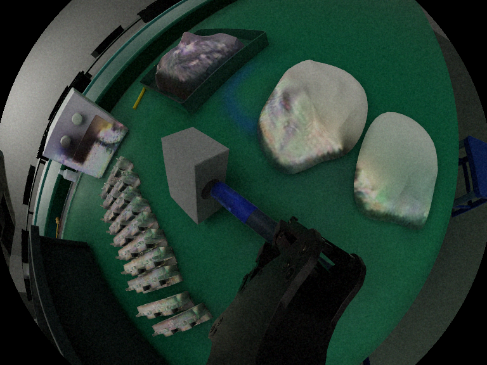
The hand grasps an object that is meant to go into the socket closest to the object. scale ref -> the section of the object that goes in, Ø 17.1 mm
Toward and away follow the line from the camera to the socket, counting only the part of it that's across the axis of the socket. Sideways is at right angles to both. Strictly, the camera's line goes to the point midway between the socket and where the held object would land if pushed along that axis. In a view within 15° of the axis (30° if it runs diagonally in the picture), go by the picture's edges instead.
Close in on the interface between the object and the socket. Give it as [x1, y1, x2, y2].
[170, 160, 270, 260]
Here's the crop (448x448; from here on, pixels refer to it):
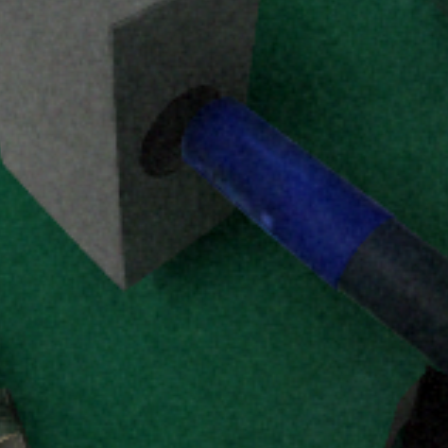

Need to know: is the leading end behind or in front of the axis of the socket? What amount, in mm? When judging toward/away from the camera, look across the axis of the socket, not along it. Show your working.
Leading end at [207, 127], socket at [182, 132]
Gap along the axis ≈ 2.8 mm
Pushed straight in, it lands at [198, 120]
Its miss has a component of 4.4 px away from the viewer
Scale that way ≈ 2.46 px/mm
Offset = 4.4 / 2.46 = 1.8 mm
Final answer: Behind, 1.8 mm

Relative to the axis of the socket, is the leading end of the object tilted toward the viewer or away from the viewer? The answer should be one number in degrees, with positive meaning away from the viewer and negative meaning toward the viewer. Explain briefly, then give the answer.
If it were straight, the object would be seen about 61° from end-on
It's seen about 60° from end-on
Its back end leans 61 - 60 = 1° toward the viewer, so its leading end points away from the viewer
Final answer: +1

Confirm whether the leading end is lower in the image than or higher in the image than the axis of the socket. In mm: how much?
Higher, 4.0 mm
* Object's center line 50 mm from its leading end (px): [399, 279]
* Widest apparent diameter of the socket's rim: 109 px
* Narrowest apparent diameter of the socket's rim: 56 px
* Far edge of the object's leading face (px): [222, 140]
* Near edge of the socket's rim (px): [159, 113]
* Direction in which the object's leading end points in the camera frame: [-0.75, -0.53, 0.40]
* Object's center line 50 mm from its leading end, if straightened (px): [399, 280]
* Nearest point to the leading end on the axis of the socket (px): [191, 140]
